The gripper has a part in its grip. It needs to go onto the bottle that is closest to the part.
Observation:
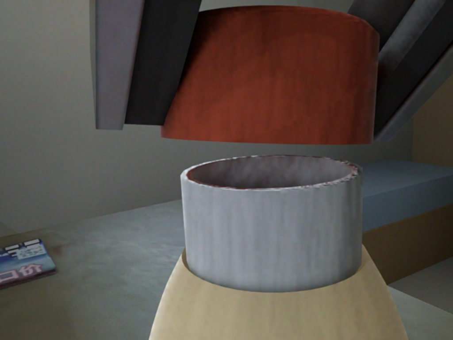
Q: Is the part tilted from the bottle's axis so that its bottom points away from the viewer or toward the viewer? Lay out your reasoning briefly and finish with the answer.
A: Bottom at (264,139)
20 mm back along its center line: (267,33)
If it were straight, that would be at (260,31)
The difference has a component of 1.2 px away from the viewer
At about 0.69 px/mm, that's 1.2 / 0.69 = 1.7 mm
Its tail end leans asin(1.7 / 20) = 5° that way, so its bottom points toward the viewer
Final answer: toward

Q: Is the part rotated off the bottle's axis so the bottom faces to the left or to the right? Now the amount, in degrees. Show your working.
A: Bottom at (264,139)
20 mm back along its center line: (267,33)
If it were straight, that would be at (260,31)
The difference has a component of 7.0 px to the right
At about 5.36 px/mm, that's 7.0 / 5.36 = 1.3 mm
Its tail end leans asin(1.3 / 20) = 4° that way, so its bottom points to the left
Final answer: 4° left
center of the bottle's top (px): (270,169)
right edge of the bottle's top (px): (362,166)
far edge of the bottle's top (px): (269,154)
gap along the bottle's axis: 6.4 mm
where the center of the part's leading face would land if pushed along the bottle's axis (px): (265,171)
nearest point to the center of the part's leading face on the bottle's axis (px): (269,137)
